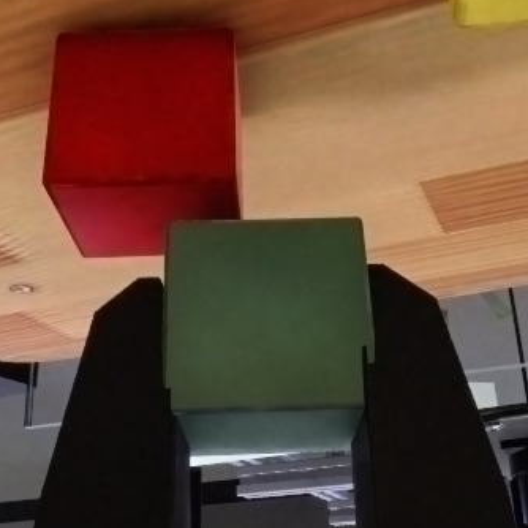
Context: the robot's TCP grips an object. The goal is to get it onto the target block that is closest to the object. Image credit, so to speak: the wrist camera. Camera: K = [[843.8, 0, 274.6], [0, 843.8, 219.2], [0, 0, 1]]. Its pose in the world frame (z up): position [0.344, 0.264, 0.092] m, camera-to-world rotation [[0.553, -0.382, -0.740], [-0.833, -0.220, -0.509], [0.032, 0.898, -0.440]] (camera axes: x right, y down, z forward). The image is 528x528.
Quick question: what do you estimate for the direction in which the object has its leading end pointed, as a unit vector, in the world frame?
[-0.01, 0.00, -1.00]
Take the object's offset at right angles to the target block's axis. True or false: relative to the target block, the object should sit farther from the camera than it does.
True
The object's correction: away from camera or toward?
Away from the camera.
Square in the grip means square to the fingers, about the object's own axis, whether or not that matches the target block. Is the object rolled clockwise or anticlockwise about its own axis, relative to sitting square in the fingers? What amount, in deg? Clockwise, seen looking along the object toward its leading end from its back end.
1° clockwise
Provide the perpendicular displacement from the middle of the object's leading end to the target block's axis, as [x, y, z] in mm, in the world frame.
[-12.5, 14.1, 0.0]
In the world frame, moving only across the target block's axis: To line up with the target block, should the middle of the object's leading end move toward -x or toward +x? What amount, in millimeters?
12.5 mm -x
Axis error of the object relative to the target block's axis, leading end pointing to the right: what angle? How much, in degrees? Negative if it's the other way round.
0
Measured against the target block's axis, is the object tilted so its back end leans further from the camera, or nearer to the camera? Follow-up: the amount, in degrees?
1° nearer
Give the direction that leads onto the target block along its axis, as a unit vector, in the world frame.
[0.00, 0.00, -1.00]
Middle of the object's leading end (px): (263, 258)
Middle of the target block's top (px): (151, 223)
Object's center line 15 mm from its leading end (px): (266, 347)
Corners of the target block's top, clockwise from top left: (38, 185), (236, 178), (244, 255), (80, 261)
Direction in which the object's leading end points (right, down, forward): [-0.04, -0.89, 0.45]
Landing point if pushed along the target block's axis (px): (262, 213)
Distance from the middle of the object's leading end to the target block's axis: 18.9 mm
